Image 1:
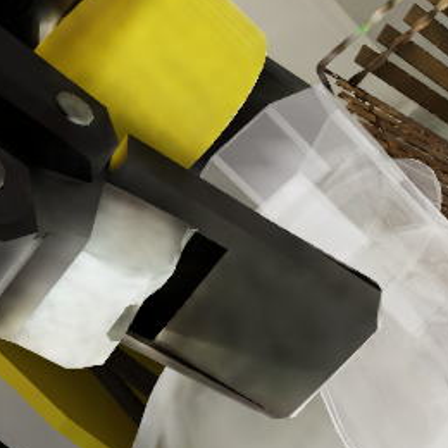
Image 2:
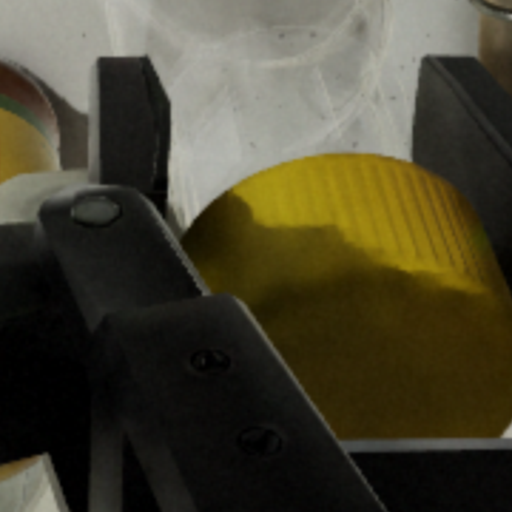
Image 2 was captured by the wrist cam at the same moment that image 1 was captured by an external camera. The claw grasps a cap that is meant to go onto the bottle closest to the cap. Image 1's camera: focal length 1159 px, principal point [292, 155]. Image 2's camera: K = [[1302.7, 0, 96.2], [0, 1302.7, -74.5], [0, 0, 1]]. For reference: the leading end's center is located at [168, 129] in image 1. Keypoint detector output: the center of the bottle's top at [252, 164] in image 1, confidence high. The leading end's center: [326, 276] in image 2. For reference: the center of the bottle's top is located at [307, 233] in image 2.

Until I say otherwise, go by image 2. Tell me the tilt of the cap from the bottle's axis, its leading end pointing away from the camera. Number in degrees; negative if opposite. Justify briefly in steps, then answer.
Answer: If it were straight, the cap would be seen about 47° from end-on
It's seen about 46° from end-on
Its back end leans 47 - 46 = 1° closer to the camera, so its leading end points farther from the camera
Answer: 1

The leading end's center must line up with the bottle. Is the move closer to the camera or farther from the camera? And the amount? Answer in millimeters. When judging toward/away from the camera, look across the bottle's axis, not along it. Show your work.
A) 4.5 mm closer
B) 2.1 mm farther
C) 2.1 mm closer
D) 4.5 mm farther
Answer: Image 2: leading end at [326, 276], bottle at [307, 233]
Image 1: leading end at [168, 129], bottle at [252, 164]
Let g be the gap along the axis, d the offset away from image 2's camera, and s the offset to the right in image 2
s ≈ 0.8 mm
In image 2 it looks 4.8 mm out along the axis: 0.71 g + 0.7 d = 4.8
In image 1 it looks 4.4 mm across the axis (down is positive): -1.0 d - 0.09 s = 4.4
Solving: g = 11.2 mm, d = -4.5 mm
Answer: D
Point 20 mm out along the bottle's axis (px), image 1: [146, 59]
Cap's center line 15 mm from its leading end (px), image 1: [83, 49]
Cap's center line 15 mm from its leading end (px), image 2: [357, 386]
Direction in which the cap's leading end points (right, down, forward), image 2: [-0.05, -0.49, 0.87]
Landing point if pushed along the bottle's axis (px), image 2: [306, 205]
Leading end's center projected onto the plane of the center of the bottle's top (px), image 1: [226, 185]

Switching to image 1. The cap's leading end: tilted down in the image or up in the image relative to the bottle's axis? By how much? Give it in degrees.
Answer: Up, 1 degree

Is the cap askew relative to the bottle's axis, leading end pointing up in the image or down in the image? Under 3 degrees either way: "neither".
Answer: neither
